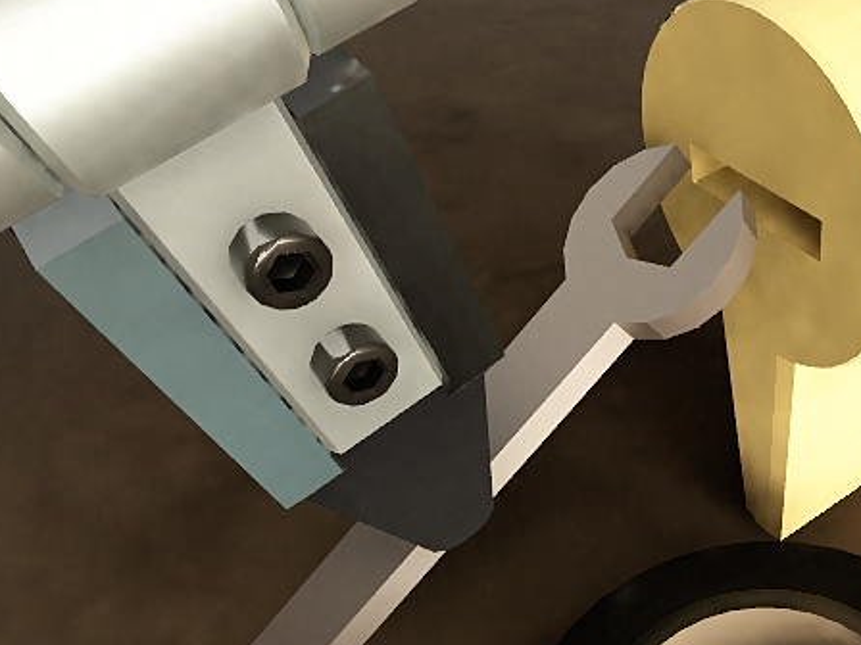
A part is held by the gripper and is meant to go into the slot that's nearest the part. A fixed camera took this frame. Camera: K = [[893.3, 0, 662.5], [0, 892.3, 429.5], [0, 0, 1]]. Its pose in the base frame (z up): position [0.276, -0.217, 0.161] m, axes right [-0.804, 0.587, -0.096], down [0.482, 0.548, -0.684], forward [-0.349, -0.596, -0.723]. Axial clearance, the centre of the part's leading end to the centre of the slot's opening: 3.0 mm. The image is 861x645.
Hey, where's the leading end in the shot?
(715, 176)

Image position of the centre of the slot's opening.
(751, 199)

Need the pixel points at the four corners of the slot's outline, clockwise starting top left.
(689, 143), (821, 221), (820, 262), (692, 182)

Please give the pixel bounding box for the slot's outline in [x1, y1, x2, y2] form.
[689, 143, 821, 262]

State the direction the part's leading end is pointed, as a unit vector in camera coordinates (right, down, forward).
[0.66, -0.75, -0.07]

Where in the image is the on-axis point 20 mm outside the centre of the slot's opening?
(606, 274)

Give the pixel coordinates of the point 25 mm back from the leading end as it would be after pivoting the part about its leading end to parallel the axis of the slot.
(522, 270)

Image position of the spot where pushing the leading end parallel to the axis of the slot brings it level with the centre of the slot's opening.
(736, 166)

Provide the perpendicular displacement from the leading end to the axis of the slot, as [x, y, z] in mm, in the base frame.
[0.0, 2.6, -3.2]

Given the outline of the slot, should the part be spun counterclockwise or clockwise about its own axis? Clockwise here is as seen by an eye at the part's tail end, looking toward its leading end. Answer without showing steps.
Counterclockwise

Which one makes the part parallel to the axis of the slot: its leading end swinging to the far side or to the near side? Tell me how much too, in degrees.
20° to the far side

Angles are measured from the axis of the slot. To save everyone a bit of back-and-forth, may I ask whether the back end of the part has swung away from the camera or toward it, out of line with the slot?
Away

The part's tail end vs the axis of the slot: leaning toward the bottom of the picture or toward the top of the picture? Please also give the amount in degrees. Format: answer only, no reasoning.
22° down

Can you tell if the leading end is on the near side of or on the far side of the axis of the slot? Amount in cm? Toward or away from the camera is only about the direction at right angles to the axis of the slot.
0.01 cm to the far side

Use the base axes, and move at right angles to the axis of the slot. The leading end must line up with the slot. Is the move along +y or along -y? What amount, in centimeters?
0.26 cm +y
